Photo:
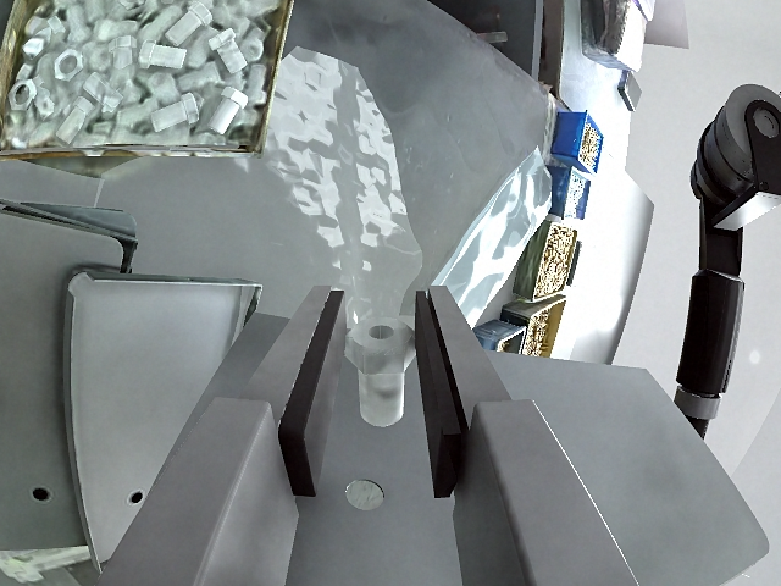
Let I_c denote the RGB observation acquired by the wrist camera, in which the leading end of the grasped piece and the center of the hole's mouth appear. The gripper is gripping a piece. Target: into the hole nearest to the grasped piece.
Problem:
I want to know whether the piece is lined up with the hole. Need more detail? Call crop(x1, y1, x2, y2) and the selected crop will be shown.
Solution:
crop(240, 286, 540, 586)
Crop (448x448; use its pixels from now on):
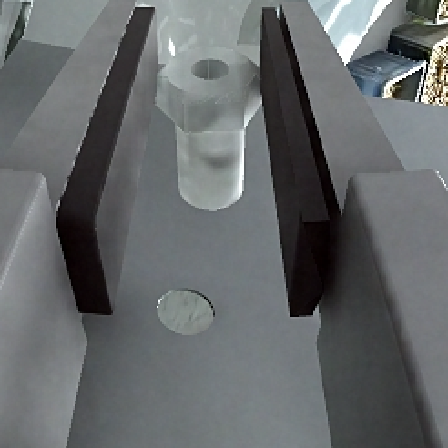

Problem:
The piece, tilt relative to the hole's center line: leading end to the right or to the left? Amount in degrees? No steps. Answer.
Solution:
right, 10°

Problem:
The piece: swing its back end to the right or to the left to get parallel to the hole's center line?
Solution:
right

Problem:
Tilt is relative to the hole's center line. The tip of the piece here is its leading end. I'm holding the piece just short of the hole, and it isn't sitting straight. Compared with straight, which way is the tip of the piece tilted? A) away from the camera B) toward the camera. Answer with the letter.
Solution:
A

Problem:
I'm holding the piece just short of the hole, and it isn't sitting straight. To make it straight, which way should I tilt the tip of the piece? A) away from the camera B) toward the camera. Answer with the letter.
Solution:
B

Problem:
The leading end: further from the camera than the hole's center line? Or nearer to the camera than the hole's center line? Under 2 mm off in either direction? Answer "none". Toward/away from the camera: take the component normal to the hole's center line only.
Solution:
further

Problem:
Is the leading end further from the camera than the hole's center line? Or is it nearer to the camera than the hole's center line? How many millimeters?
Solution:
further, 8 mm
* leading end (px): (210, 190)
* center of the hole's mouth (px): (185, 311)
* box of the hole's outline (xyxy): [157, 288, 214, 334]
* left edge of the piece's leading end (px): (180, 186)
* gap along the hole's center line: 28 mm
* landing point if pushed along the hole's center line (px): (188, 281)
